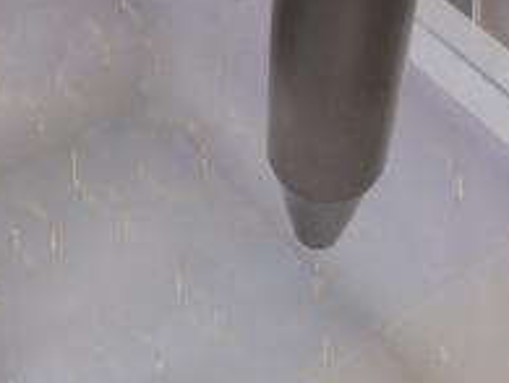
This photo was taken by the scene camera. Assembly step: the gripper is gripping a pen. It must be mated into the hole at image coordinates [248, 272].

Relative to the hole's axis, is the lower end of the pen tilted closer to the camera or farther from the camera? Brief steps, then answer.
If it were straight, the pen would be seen about 37° from end-on
It's seen about 32° from end-on
Its tail end leans 37 - 32 = 5° closer to the camera, so its lower end points farther from the camera
Answer: farther
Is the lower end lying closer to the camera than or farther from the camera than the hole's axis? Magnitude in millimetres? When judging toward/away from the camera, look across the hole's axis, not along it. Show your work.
Lower end at (316, 237), hole at (248, 272)
Gap along the axis ≈ 3.4 mm
Pushed straight in, it lands at (316, 260)
Its miss has a component of 12.0 px farther from the camera
Scale that way ≈ 9.18 px/mm
Offset = 12.0 / 9.18 = 1.3 mm
Answer: 1.3 mm farther
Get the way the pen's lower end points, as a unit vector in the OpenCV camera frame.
[-0.04, 0.69, 0.72]
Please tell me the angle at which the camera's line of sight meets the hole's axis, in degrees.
36
